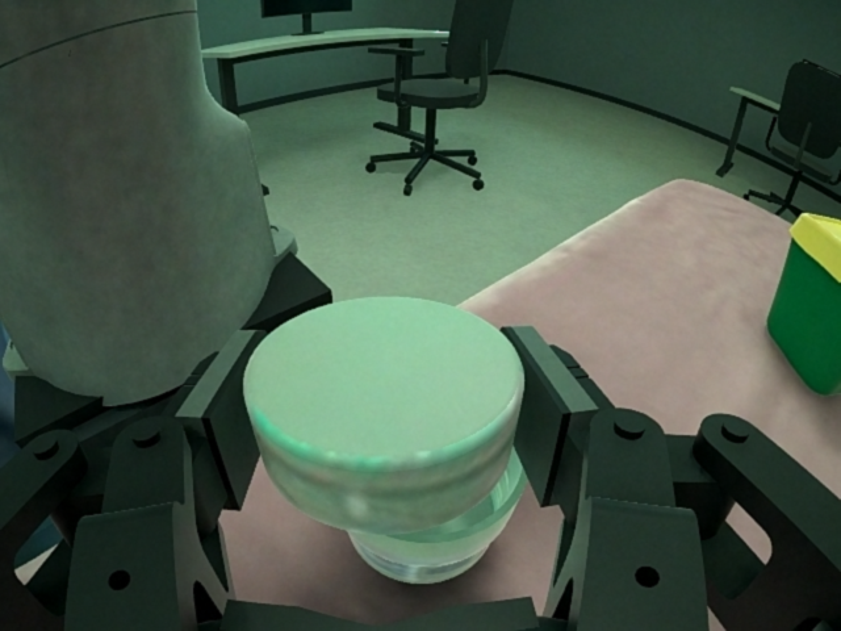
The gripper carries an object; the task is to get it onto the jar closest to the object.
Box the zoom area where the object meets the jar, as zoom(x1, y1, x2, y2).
zoom(140, 161, 610, 631)
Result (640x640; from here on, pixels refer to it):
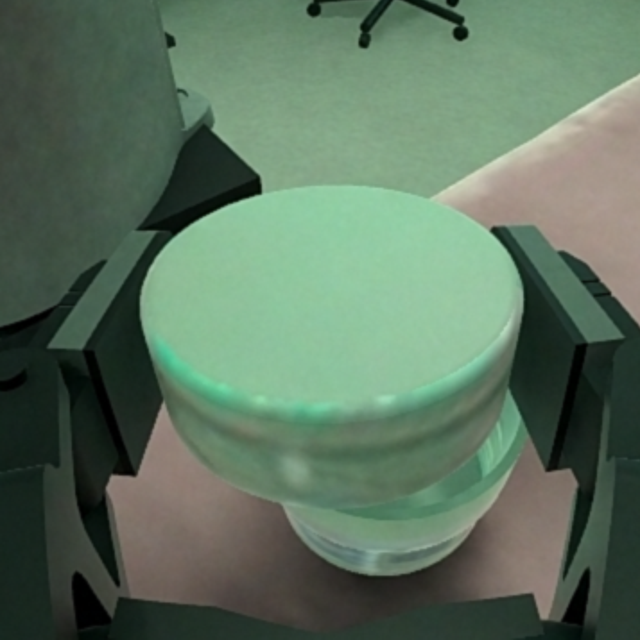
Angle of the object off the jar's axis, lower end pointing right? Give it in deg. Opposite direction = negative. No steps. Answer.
1
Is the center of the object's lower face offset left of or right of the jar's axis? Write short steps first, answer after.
Lower end at (334, 367), jar at (390, 384)
Gap along the axis ≈ 7.6 mm
Pushed straight on, it lands at (335, 391)
Its miss has a component of 54.2 px left
Scale that way ≈ 5.77 px/mm
Offset = 54.2 / 5.77 = 9.4 mm
Answer: left
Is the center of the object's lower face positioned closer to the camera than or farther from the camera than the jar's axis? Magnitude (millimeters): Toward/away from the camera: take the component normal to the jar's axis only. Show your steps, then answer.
Lower end at (334, 367), jar at (390, 384)
Gap along the axis ≈ 7.6 mm
Pushed straight on, it lands at (335, 391)
Its miss has a component of 8.8 px closer to the camera
Scale that way ≈ 4.76 px/mm
Offset = 8.8 / 4.76 = 1.8 mm
Answer: 1.8 mm closer
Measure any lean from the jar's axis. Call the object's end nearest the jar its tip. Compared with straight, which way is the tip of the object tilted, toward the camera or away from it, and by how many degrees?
Toward the camera, 11°
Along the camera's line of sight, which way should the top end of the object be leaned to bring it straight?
Toward the camera
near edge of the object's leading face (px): (324, 510)
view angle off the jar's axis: 33°
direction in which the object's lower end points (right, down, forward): [-0.02, 0.88, 0.48]
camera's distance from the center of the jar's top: 10.5 cm
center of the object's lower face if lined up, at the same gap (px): (392, 359)
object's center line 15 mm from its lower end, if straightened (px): (331, 307)
